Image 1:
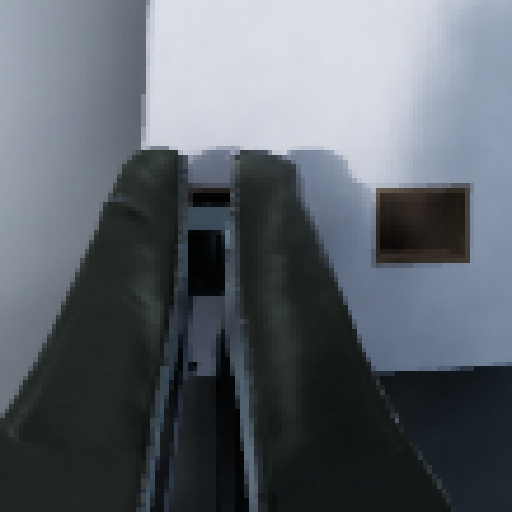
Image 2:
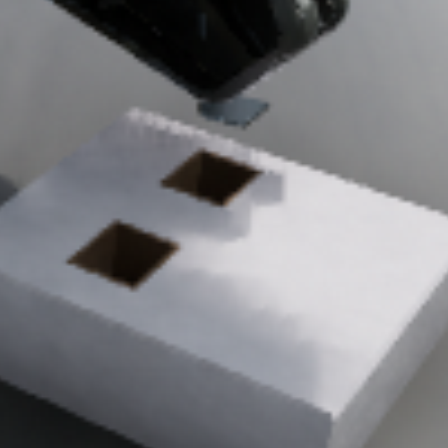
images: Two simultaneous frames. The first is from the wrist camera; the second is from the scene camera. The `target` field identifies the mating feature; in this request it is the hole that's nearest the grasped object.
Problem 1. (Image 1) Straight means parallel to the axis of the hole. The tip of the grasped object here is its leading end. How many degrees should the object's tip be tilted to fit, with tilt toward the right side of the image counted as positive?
-5°

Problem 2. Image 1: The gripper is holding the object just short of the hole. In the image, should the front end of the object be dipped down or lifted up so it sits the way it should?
down

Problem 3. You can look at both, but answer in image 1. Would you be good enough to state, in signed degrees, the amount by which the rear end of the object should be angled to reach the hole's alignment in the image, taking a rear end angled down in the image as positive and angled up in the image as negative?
-6°

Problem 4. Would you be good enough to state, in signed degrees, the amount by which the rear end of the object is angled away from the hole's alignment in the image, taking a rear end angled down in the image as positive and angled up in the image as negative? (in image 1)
+6°

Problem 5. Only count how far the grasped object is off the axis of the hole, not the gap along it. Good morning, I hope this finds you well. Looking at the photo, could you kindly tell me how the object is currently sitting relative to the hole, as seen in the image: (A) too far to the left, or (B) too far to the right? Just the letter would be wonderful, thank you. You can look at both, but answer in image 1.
A

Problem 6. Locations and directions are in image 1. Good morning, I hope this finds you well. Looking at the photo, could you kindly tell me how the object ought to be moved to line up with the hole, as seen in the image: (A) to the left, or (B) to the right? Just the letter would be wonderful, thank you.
B
